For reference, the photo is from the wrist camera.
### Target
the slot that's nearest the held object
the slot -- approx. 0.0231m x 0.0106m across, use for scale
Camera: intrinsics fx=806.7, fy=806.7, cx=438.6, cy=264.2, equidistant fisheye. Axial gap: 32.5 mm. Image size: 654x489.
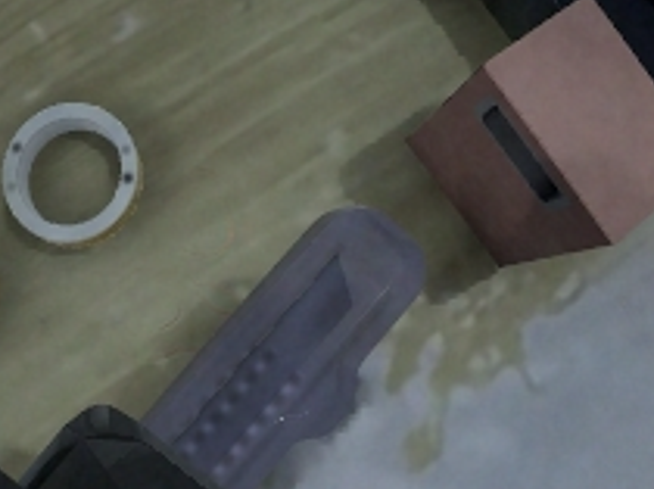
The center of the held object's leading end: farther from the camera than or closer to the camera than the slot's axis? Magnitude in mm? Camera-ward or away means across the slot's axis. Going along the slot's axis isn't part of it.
closer, 6.8 mm
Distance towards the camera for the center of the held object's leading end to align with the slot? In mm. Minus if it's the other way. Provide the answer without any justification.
-6.8
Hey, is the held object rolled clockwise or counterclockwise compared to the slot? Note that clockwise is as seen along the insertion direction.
clockwise
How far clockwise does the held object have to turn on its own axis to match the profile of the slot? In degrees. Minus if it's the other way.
-15.5
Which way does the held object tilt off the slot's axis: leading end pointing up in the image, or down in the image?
up
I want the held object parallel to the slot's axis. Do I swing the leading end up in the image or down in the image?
down
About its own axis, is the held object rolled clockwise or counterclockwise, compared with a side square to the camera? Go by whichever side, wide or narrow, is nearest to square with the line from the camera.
clockwise
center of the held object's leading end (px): (393, 228)
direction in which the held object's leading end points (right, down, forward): [0.62, -0.74, 0.25]
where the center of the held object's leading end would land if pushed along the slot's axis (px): (519, 131)
